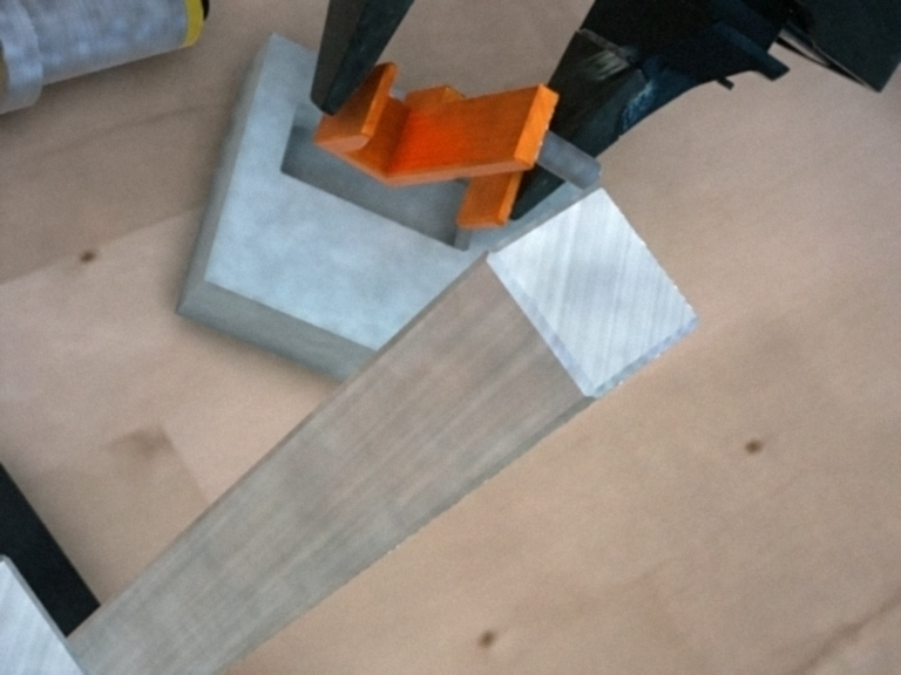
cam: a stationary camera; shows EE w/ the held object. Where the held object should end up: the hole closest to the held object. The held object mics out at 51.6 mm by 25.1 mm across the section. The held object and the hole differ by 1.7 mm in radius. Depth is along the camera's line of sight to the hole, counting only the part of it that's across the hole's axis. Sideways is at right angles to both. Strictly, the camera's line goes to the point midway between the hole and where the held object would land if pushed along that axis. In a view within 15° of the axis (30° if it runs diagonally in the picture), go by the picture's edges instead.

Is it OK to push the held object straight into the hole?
No. Tilt the held object's tail end 20.0° left and 12.4° away from the camera, pivoting on its leading end. Then guide it straight in.
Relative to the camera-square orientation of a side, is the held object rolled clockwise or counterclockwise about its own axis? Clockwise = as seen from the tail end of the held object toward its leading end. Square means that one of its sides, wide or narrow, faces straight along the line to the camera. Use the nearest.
clockwise
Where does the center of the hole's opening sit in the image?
[385, 169]
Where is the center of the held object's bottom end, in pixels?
[407, 144]
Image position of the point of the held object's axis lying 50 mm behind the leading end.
[522, 126]
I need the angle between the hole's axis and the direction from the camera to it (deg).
39.1°
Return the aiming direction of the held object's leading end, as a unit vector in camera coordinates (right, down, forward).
[-0.56, 0.01, 0.83]
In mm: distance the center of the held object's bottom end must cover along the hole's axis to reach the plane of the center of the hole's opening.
13 mm
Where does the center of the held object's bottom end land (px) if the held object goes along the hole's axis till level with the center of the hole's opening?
[385, 167]
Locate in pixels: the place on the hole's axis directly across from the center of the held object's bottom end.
[406, 146]
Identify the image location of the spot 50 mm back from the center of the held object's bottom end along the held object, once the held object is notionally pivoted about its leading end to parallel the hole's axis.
[499, 44]
